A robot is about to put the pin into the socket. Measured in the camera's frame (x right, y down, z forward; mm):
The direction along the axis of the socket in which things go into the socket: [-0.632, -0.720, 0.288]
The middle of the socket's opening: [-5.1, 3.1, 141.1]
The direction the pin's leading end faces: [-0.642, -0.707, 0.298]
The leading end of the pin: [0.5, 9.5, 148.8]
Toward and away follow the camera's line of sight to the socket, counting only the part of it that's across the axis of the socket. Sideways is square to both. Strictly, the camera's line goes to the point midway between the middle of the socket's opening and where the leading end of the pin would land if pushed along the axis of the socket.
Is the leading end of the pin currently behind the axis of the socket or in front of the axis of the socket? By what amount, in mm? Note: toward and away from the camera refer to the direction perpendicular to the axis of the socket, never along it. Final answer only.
9.9 mm behind

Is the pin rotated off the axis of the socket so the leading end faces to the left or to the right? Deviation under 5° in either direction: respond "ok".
ok

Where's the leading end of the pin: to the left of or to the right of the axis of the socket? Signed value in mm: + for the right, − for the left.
0.4

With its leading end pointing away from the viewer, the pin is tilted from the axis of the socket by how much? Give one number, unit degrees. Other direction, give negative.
1
